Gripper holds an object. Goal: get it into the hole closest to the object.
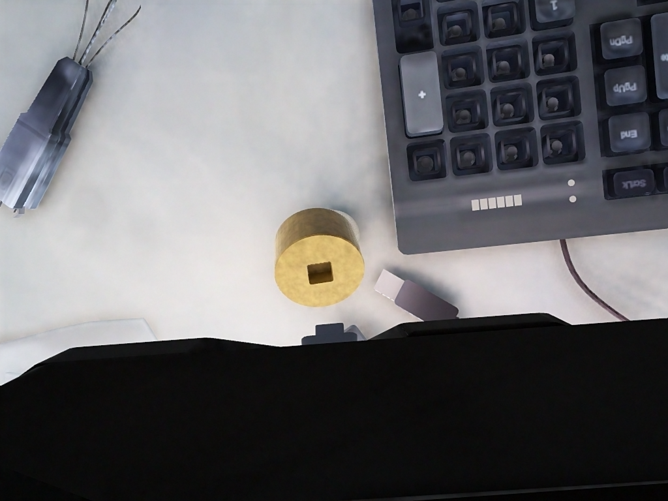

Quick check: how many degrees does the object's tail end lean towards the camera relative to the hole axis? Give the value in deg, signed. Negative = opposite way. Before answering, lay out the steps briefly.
Leading end at (330, 332)
10 mm back along its center line: (331, 360)
If it were straight, that would be at (334, 357)
The difference has a component of 3.6 px further from the camera
At about 2.35 px/mm, that's 3.6 / 2.35 = 1.5 mm
Its tail end leans asin(1.5 / 10) = 9° that way, so its leading end points nearer to the camera
Final answer: -9
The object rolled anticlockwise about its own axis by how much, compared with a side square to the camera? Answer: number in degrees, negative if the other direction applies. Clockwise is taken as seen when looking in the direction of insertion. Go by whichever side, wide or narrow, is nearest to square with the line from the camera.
3
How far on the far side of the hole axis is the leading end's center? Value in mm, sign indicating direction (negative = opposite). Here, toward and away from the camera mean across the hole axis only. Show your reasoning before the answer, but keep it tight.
Leading end at (330, 332), hole at (320, 273)
Gap along the axis ≈ 34.8 mm
Pushed straight in, it lands at (319, 266)
Its miss has a component of 7.3 px nearer to the camera
Scale that way ≈ 2.1 px/mm
Offset = 7.3 / 2.1 = 3.5 mm
Final answer: -3.5
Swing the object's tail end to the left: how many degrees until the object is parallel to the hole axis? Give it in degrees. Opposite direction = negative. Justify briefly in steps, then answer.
Leading end at (330, 332)
10 mm back along its center line: (331, 360)
If it were straight, that would be at (334, 357)
The difference has a component of 3.1 px to the left
At about 3.49 px/mm, that's 3.1 / 3.49 = 0.9 mm
Its tail end leans asin(0.9 / 10) = 5° that way, so its leading end points to the right
Final answer: -5
